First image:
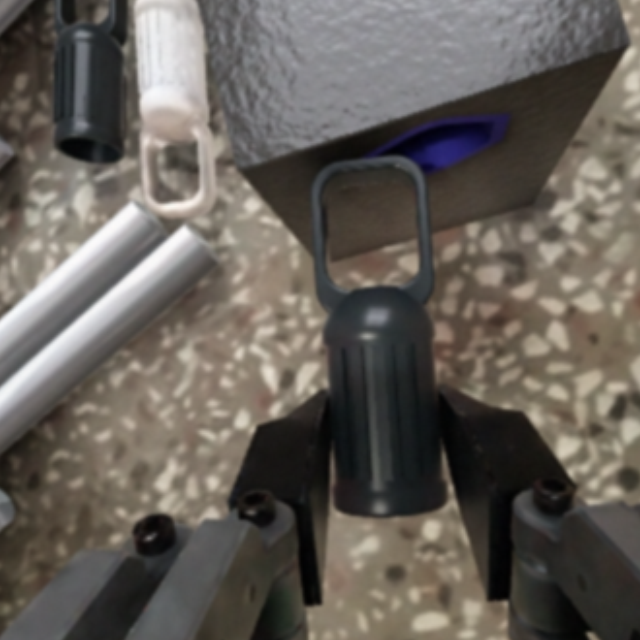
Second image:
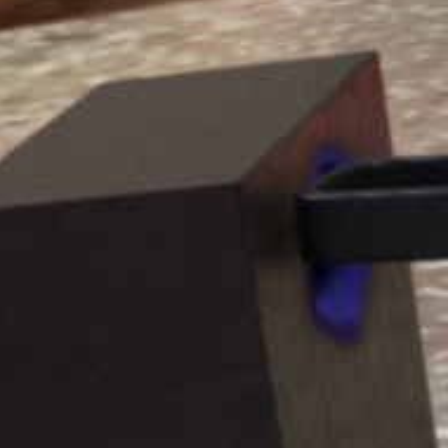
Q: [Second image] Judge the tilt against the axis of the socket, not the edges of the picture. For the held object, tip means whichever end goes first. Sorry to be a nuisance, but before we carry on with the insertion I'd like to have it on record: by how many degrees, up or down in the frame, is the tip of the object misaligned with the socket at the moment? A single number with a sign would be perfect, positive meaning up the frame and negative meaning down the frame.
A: +3.0°
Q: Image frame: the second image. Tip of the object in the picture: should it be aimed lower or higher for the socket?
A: lower
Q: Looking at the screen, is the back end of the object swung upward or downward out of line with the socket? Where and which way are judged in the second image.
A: downward
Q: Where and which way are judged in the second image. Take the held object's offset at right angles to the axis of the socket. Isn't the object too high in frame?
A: Yes
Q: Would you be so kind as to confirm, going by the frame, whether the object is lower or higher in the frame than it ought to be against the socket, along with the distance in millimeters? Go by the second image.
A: Higher, 4.9 mm
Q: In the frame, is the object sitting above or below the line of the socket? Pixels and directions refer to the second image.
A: Above
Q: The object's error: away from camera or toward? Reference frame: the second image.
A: Toward the camera.
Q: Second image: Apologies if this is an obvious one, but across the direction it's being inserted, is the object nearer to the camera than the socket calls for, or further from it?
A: nearer
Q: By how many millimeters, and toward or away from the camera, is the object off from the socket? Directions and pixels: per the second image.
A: 17.9 mm toward the camera.
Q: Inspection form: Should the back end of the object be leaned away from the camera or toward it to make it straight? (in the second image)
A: The back end should be leaned 9.7° away from the camera.
